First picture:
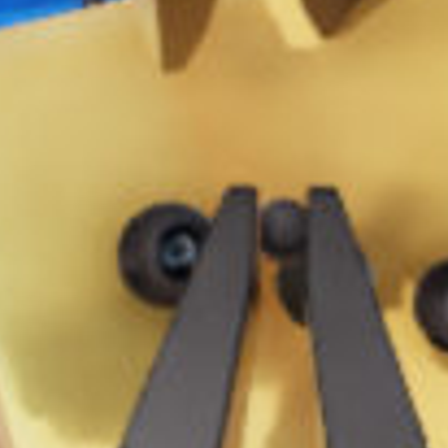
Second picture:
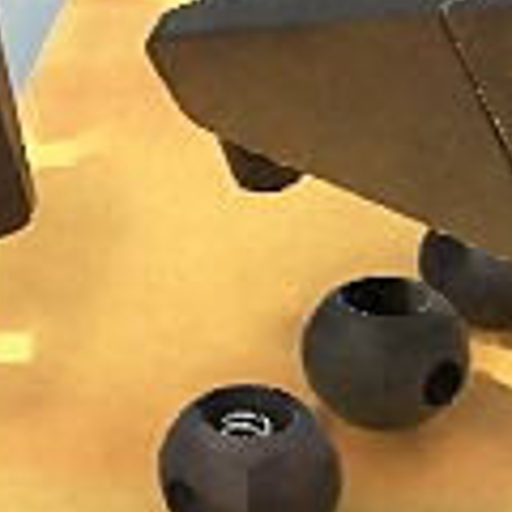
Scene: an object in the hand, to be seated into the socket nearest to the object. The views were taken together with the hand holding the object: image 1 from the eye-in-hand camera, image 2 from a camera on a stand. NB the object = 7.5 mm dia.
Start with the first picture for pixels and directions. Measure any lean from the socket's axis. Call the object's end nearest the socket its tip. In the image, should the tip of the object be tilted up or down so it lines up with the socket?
up
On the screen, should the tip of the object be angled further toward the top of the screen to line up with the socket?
Yes
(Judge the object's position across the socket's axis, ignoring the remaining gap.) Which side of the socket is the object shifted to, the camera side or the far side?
The far side, 9 mm.
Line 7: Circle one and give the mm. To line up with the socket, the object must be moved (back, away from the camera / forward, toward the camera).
Forward, toward the camera, 9 mm
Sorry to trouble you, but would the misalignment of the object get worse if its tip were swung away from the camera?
Yes
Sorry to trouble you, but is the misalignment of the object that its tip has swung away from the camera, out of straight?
Yes
